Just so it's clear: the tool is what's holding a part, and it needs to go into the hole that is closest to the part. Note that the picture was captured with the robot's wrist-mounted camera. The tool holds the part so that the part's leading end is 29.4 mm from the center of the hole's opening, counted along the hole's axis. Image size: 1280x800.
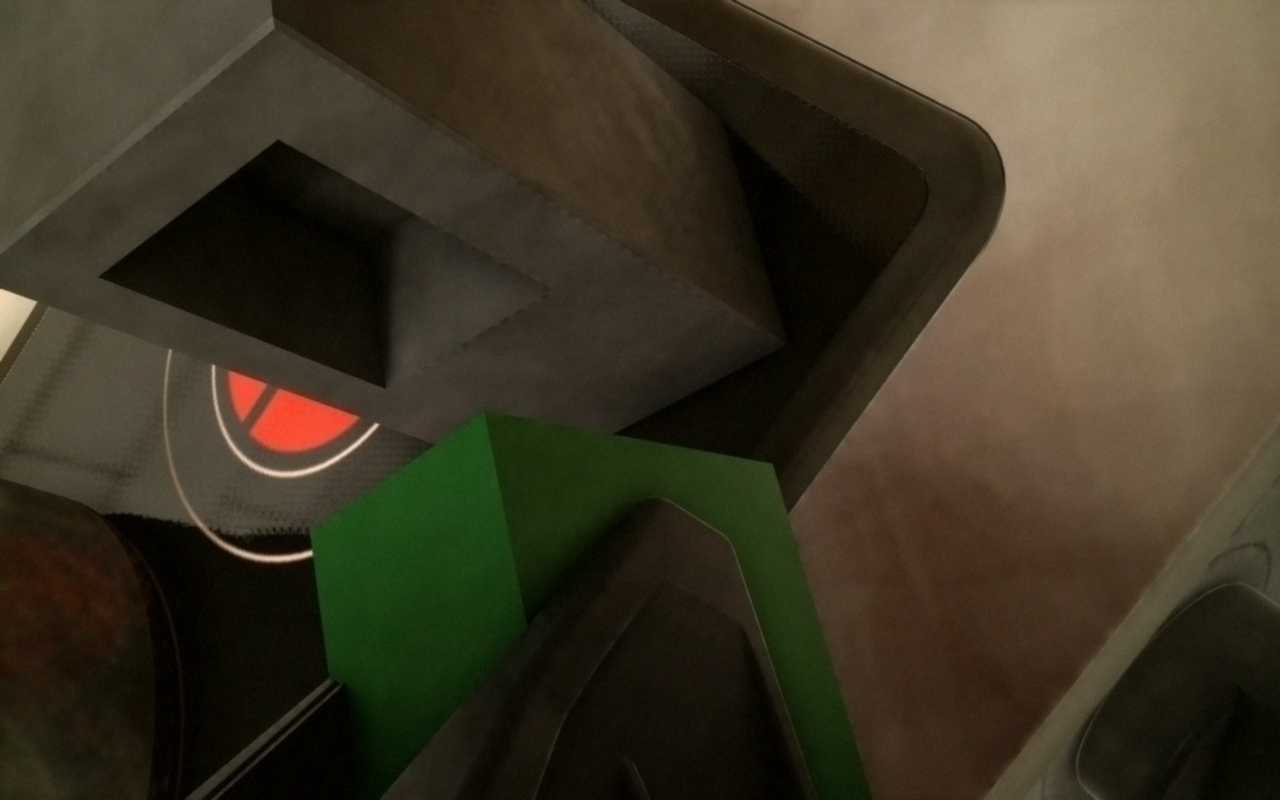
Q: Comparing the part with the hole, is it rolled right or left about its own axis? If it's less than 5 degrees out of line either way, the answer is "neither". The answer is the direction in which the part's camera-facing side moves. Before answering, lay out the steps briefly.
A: Across its leading end, its midline runs from (470, 546) to (645, 440)
Matched to the hole, that would run from (455, 544) to (659, 443)
So it's rolled about 9° left
Answer: Left

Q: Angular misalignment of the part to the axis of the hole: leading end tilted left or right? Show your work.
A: Leading end at (552, 496)
10 mm back along its center line: (573, 592)
If it were straight, that would be at (569, 591)
The difference has a component of 4.3 px right
At about 10.49 px/mm, that's 4.3 / 10.49 = 0.4 mm
Its back end leans asin(0.4 / 10) = 2° that way, so its leading end points left
Answer: Left

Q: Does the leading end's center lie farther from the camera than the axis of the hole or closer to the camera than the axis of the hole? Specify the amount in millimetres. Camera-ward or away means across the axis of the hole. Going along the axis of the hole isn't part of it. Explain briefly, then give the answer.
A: Leading end at (552, 496), hole at (340, 283)
Gap along the axis ≈ 29.4 mm
Pushed straight in, it lands at (509, 254)
Its miss has a component of 9.0 px closer to the camera
Scale that way ≈ 5.3 px/mm
Offset = 9.0 / 5.3 = 1.7 mm
Answer: 1.7 mm closer

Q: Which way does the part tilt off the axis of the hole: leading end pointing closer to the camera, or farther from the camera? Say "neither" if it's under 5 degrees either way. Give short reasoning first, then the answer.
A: Leading end at (552, 496)
10 mm back along its center line: (573, 592)
If it were straight, that would be at (569, 591)
The difference has a component of 2.1 px farther from the camera
At about 3.67 px/mm, that's 2.1 / 3.67 = 0.6 mm
Its back end leans asin(0.6 / 10) = 3° that way, so its leading end points closer to the camera
Answer: neither
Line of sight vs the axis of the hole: 55 degrees
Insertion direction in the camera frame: [-0.19, -0.87, 0.46]
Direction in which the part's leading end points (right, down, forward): [-0.23, -0.89, 0.40]
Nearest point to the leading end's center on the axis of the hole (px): (365, 531)
